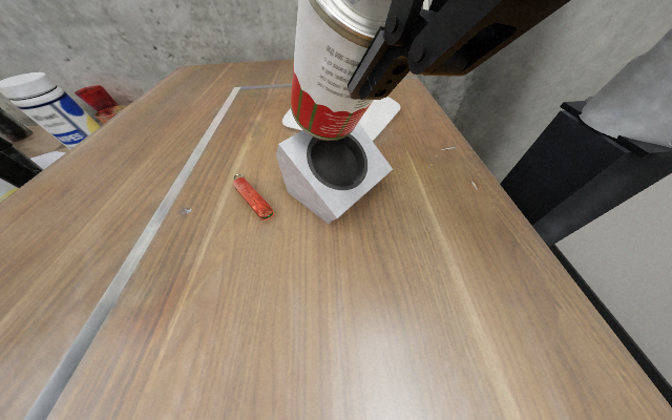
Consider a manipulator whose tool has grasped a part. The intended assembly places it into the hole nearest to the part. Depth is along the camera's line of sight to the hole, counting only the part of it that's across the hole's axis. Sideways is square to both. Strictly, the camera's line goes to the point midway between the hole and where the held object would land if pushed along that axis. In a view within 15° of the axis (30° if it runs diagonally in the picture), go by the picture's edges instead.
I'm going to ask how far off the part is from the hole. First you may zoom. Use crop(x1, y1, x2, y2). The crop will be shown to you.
crop(220, 0, 480, 260)
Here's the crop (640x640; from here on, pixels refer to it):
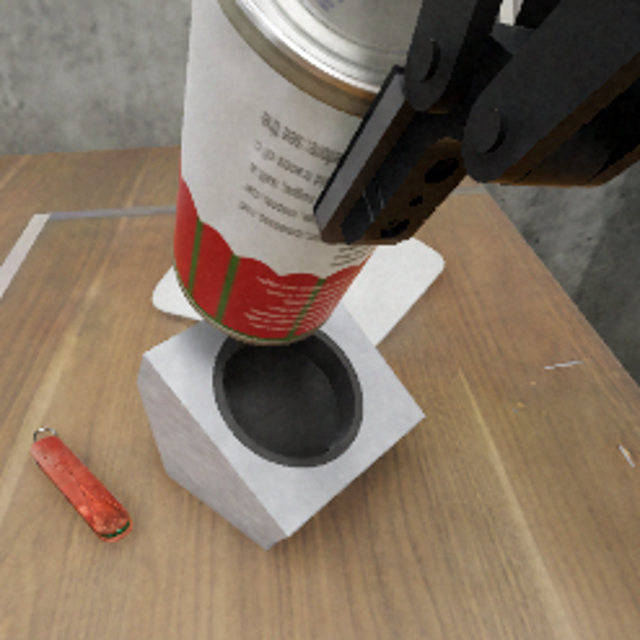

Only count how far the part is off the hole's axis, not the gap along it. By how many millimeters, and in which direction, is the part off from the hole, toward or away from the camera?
7.0 mm away from the camera

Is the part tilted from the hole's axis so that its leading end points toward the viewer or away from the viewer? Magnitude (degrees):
7 degrees away

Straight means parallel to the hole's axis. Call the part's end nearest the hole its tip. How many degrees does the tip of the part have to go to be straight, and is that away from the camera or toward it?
7°, toward the camera

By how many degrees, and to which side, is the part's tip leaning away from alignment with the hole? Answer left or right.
4 degrees, right

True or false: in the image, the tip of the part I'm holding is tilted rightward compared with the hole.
True

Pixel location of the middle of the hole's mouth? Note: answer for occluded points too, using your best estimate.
(292, 390)

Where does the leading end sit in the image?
(259, 266)

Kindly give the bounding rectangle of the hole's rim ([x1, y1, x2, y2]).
[223, 324, 355, 458]

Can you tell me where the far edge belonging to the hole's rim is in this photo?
(324, 341)

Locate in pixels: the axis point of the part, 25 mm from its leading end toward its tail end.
(275, 221)

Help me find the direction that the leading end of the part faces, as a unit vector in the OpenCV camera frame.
[-0.27, 0.13, 0.96]

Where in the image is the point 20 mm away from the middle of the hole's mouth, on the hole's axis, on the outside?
(310, 371)

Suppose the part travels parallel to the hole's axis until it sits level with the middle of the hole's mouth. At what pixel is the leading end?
(228, 325)

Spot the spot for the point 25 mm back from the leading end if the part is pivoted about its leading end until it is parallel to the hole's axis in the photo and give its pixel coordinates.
(284, 219)
